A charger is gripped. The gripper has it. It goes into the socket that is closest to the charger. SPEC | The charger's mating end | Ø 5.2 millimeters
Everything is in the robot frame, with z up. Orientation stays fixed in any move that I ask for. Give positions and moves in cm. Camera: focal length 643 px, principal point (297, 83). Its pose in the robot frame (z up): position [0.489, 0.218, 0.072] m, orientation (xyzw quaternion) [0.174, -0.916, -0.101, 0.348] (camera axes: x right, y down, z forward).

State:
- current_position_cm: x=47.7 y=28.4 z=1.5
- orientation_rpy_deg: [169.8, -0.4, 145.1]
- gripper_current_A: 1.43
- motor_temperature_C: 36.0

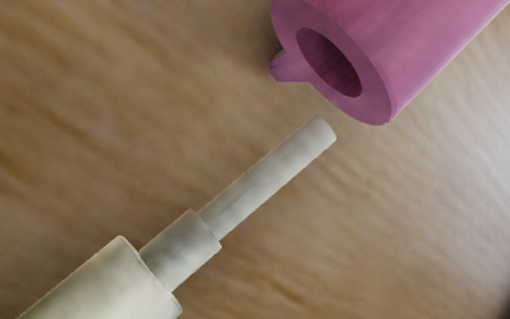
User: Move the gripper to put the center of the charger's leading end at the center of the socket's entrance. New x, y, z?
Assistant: x=47.7 y=27.7 z=1.1
